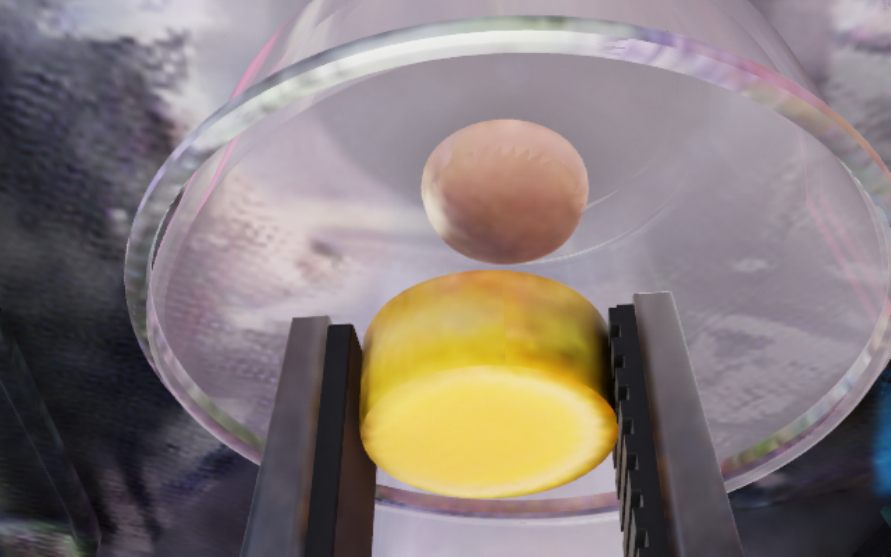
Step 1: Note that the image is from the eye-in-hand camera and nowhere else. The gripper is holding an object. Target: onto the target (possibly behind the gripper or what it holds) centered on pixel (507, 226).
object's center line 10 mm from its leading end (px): (486,410)
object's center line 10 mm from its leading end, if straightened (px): (486,411)
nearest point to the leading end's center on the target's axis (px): (509,335)
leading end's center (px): (486,345)
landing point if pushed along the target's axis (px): (486,237)
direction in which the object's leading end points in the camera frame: [0.03, -0.76, 0.65]
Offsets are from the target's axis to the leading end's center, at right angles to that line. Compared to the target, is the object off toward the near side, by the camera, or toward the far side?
Toward the far side, 2.1 mm.
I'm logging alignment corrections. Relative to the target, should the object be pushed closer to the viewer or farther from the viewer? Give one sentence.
It should be pushed closer to the viewer.
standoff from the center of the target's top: 19.2 mm
